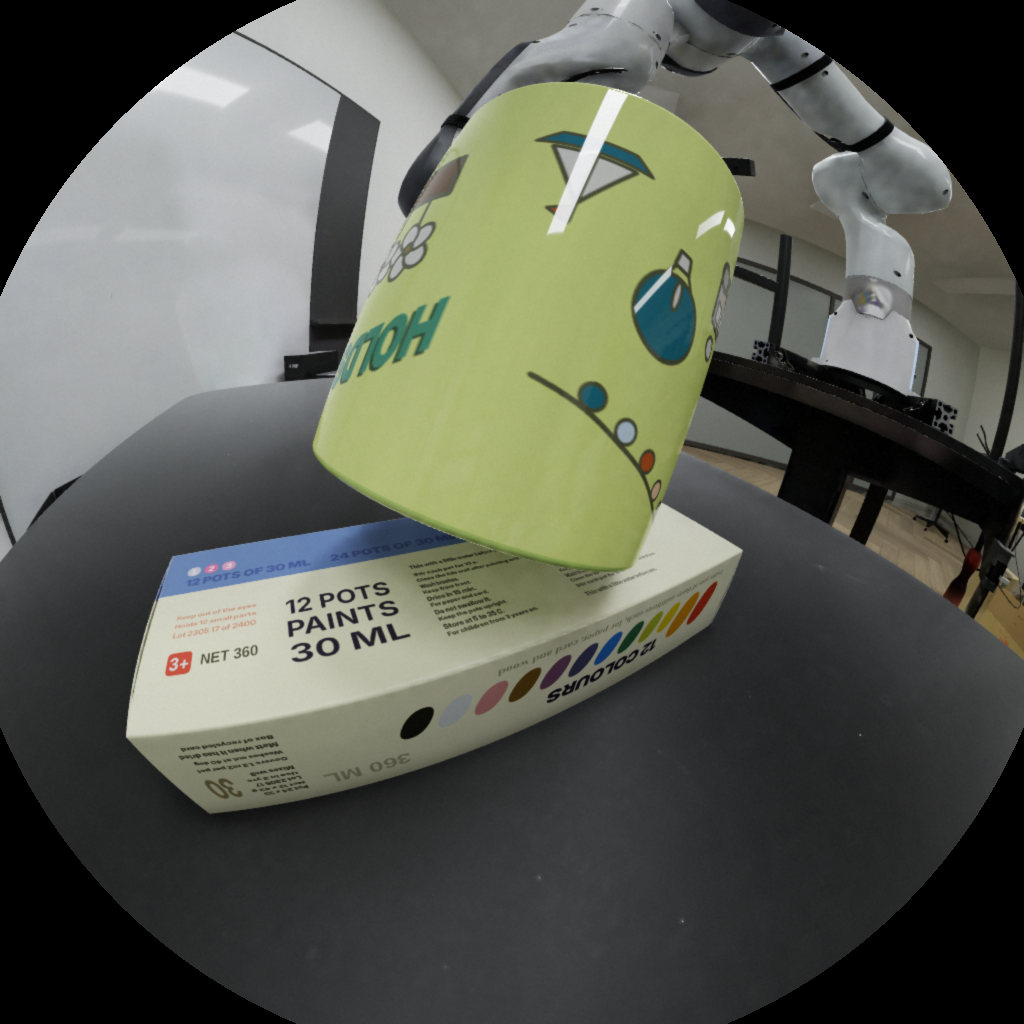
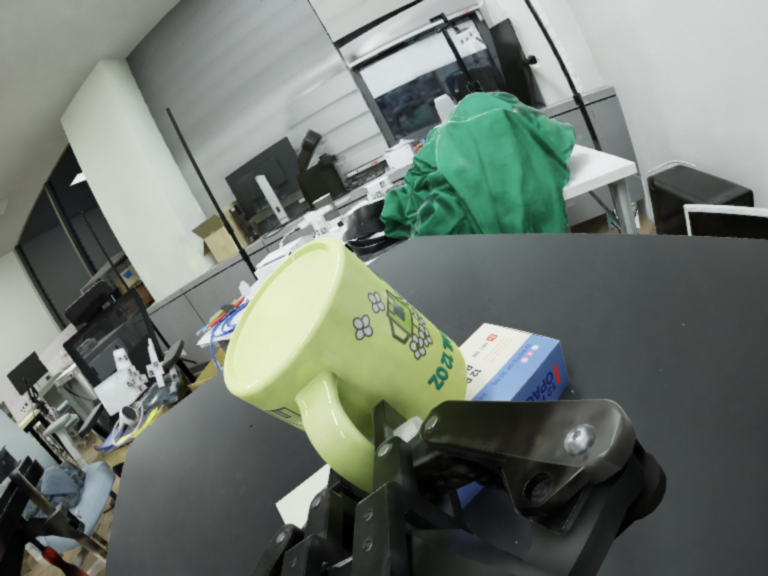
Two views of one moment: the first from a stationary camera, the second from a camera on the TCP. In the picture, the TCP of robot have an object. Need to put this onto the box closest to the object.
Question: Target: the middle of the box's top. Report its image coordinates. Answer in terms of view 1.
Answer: (481, 561)
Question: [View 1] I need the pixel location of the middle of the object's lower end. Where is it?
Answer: (477, 495)
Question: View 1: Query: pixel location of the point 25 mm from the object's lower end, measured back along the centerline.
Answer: (511, 403)
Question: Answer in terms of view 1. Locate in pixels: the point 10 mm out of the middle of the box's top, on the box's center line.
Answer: (483, 533)
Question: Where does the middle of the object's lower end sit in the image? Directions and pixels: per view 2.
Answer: (404, 395)
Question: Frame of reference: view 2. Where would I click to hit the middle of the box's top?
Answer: (419, 430)
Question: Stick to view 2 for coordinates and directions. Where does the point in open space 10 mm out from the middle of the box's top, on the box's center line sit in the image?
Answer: (412, 420)
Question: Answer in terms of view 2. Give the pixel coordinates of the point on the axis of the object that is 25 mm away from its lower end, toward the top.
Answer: (376, 378)
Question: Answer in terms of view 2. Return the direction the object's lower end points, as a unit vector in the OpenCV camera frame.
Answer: [0.64, 0.56, 0.52]
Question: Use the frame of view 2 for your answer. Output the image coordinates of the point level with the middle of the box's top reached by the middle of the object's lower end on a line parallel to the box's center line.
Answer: (421, 422)
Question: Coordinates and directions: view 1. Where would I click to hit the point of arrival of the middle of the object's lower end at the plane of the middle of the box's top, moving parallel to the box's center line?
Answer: (472, 574)
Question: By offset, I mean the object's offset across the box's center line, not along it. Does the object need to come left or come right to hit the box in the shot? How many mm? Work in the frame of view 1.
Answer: Right, 2.3 mm
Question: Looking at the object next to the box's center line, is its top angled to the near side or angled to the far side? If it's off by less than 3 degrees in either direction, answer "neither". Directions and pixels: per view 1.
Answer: far side
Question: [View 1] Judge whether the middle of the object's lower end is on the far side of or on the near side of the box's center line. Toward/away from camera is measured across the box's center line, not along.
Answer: near side
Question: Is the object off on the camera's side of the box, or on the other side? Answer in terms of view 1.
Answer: the camera's side
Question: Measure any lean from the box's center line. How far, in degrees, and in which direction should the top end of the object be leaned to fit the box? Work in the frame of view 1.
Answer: 16° to the left
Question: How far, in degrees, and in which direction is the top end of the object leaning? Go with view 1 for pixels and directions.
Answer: 16° to the right
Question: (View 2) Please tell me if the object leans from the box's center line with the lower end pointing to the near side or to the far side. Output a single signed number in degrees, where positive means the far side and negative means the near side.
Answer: 11
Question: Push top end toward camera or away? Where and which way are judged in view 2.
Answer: away
